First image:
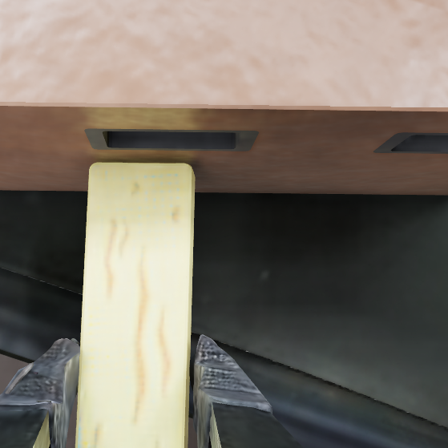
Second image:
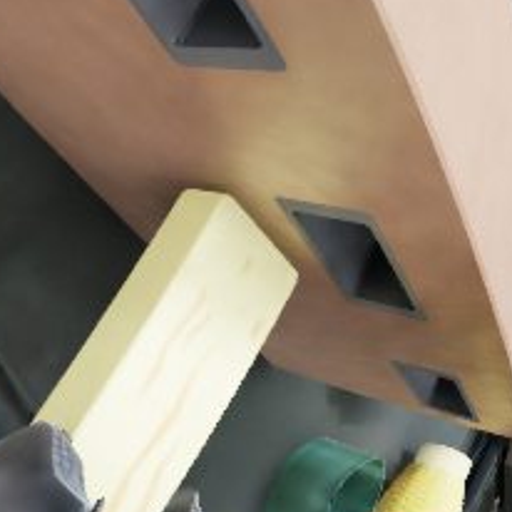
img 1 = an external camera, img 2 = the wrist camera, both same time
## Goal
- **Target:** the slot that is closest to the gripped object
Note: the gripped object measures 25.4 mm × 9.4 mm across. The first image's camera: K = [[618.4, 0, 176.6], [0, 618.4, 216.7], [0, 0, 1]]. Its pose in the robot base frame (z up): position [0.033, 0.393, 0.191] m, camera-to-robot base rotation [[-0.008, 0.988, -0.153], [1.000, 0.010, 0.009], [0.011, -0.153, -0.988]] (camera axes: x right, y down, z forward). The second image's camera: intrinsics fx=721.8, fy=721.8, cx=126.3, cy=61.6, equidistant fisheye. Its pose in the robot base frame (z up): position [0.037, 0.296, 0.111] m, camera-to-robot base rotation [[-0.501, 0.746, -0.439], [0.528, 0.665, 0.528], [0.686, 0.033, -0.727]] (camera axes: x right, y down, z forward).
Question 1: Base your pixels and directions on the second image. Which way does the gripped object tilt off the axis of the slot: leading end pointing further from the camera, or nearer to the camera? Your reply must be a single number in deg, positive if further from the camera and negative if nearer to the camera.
0

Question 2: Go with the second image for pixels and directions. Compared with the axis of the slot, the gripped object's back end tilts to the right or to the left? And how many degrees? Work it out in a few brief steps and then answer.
Leading end at (246, 231)
30 mm back along its center line: (151, 388)
If it were straight, that would be at (157, 391)
The difference has a component of 6.0 px to the left
At about 6.48 px/mm, that's 6.0 / 6.48 = 0.9 mm
Its back end leans asin(0.9 / 30) = 2° that way, so its leading end points to the right
=> 2 degrees left

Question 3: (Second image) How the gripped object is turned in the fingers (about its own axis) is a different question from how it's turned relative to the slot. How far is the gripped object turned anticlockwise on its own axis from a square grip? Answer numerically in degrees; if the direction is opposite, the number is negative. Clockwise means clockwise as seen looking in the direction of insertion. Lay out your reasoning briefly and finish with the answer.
Across its leading end, its midline runs from (226, 227) to (268, 235)
Square in the fingers, that would run from (224, 225) to (269, 237)
So it's rolled about 8° anticlockwise
=> +8

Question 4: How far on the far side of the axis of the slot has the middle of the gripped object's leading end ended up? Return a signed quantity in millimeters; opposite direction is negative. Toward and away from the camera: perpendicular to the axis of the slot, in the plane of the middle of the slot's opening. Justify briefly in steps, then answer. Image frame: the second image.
The second image: leading end at (246, 231), slot at (358, 264)
The first image: leading end at (143, 166), slot at (171, 140)
Let g be the gap along the axis, d the offset away from the second image's camera, and s the offset to the right in the second image
s ≈ -18.8 mm
In the second image it looks 2.2 mm out along the axis: 0.94 g + 0.35 d + 0.03 s = 2.2
In the first image it looks -7.0 mm across the axis (right is positive): 0.84 d + 0.54 s = -7.0
Solving: g = 1.5 mm, d = 3.8 mm
=> +3.8

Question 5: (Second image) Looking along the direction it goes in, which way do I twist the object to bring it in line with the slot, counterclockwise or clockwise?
Twist it 6° clockwise.

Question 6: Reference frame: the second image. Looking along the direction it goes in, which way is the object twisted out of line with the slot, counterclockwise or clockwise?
It's twisted 6° counterclockwise out of line.
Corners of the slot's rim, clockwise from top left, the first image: (101, 130), (241, 132), (234, 149), (107, 147)
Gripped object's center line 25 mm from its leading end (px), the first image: (139, 267)
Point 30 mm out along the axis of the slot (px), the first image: (170, 277)
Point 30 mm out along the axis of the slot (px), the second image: (274, 437)
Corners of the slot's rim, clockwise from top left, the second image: (289, 210), (368, 224), (416, 311), (349, 295)
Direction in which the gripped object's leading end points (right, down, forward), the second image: [0.53, -0.73, 0.43]
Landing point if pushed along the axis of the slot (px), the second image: (250, 223)
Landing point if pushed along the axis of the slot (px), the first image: (143, 160)

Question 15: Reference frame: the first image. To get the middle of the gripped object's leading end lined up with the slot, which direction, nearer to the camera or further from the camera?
Nearer

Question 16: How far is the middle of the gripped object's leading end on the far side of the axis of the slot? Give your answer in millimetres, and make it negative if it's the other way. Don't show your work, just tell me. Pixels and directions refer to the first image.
+18.1
